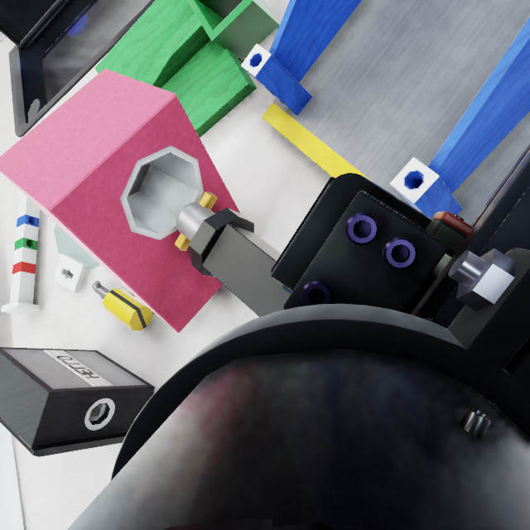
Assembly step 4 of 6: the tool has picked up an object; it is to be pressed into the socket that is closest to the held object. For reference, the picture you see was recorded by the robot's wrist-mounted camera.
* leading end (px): (189, 216)
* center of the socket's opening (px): (165, 194)
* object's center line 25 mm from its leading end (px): (225, 246)
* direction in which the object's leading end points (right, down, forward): [-0.68, -0.54, 0.49]
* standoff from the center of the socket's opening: 1.8 mm
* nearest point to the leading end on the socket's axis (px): (167, 196)
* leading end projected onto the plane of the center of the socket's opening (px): (187, 214)
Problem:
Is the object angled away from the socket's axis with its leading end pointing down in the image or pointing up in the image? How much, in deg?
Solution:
7 degrees up
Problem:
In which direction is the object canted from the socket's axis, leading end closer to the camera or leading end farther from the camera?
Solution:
closer
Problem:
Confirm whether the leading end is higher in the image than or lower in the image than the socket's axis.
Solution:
lower
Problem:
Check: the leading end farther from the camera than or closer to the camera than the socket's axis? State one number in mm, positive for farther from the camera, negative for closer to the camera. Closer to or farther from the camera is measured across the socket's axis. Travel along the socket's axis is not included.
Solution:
16.3
